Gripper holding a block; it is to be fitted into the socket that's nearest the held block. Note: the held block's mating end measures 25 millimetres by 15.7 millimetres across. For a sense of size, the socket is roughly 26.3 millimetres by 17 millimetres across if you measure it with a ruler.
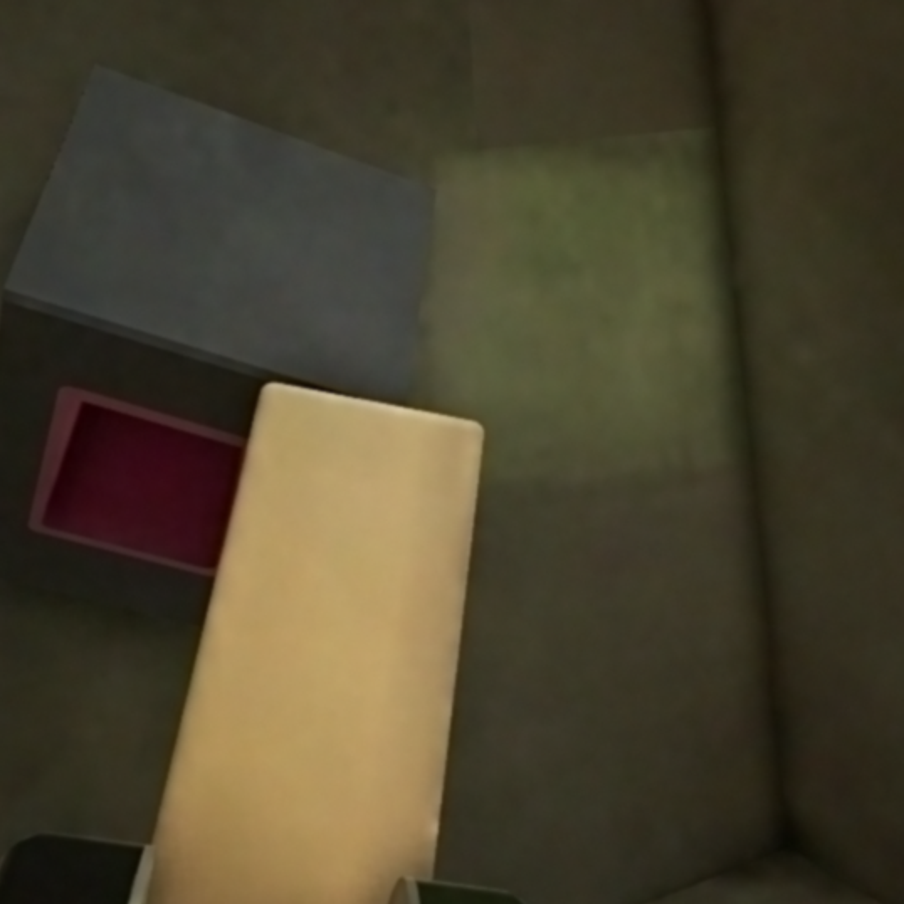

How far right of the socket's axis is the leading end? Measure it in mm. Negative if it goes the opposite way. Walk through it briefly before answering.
Leading end at [352, 473], socket at [152, 495]
Gap along the axis ≈ 2.4 mm
Pushed straight in, it lands at [356, 447]
Its miss has a component of 188.4 px right
Scale that way ≈ 12.22 px/mm
Offset = 188.4 / 12.22 = 15.4 mm
So: +15.4
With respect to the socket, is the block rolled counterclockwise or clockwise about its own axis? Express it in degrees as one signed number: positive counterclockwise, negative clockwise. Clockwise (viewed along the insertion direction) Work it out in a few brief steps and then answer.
Across its leading end, its midline runs from [252, 456] to [450, 491]
Matched to the socket, that would run from [255, 448] to [444, 498]
So it's rolled about 11° counterclockwise
So: +11
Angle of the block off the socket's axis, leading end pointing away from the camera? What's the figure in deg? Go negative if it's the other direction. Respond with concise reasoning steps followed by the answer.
If it were straight, the block would be seen about 62° from end-on
It's seen about 64° from end-on
Its rear end leans 64 - 62 = 2° away from the camera, so its leading end points towards the camera
So: -2
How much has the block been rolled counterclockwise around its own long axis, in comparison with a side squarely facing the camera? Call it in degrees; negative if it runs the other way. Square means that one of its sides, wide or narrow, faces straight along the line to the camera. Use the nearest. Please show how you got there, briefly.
Across its leading end, its midline runs from [252, 456] to [450, 491]
Square to the camera, that would run from [252, 459] to [451, 488]
So it's rolled about 4° clockwise
So: -4
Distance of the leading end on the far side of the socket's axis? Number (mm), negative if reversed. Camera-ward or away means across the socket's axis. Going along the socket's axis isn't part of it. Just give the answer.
-16.1
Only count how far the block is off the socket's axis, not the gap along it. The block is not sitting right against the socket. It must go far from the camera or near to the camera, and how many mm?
Far from the camera, by 16.1 mm.
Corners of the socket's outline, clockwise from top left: [72, 398], [284, 459], [213, 570], [40, 526]
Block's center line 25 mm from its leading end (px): [299, 818]
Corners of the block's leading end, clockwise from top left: [262, 375], [488, 417], [420, 548], [244, 518]
